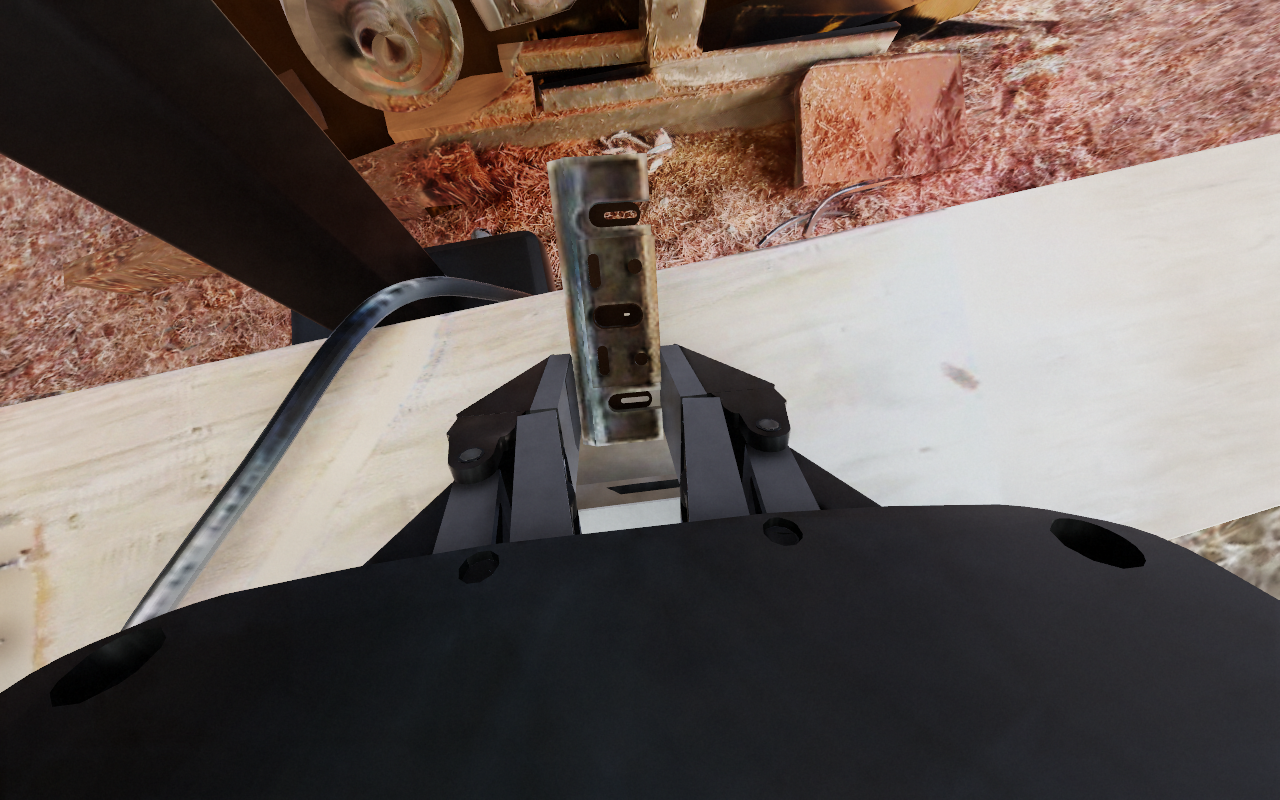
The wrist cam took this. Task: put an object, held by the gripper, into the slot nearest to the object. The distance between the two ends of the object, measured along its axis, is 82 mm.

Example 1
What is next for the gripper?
Move the object 7 mm right and 2 mm closer to the camera. Then push it straight in.

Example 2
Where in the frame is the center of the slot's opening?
[649, 486]

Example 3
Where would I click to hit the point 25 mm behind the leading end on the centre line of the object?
[616, 367]

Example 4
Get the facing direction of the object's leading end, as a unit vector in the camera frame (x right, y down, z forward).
[0.07, 0.95, 0.31]

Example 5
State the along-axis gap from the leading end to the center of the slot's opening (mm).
17

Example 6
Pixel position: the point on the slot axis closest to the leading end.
[645, 442]

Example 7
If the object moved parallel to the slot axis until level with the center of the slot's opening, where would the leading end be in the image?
[628, 485]
